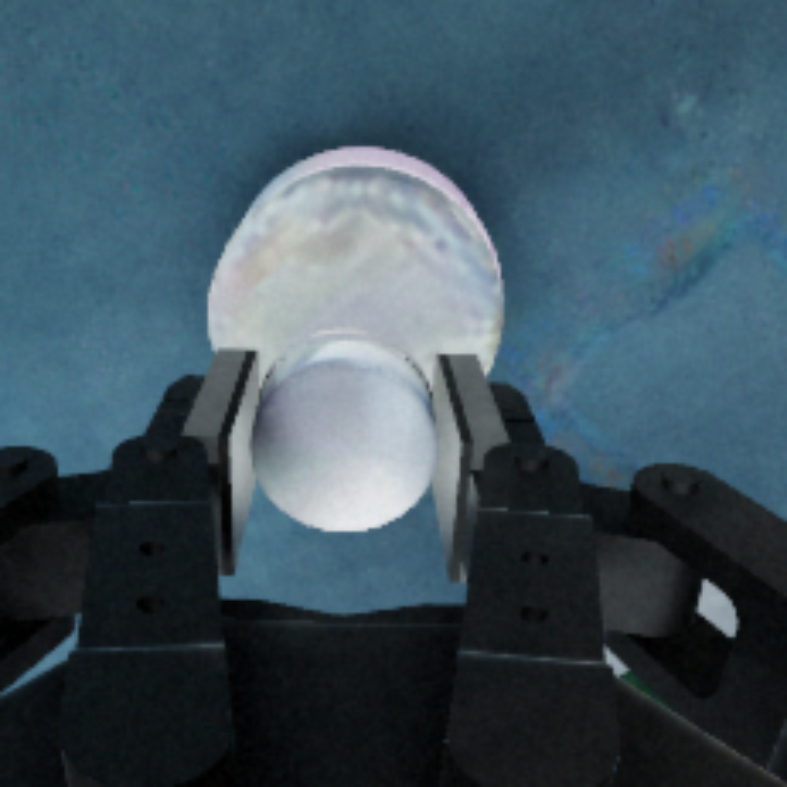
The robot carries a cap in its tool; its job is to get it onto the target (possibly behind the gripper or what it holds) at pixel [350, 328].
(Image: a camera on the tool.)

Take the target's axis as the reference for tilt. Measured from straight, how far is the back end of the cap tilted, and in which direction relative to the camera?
5°, toward the camera

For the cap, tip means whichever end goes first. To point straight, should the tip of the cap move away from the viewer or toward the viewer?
toward

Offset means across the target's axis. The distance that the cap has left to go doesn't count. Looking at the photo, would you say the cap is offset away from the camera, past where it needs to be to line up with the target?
Yes

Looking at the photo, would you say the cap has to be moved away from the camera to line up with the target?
No
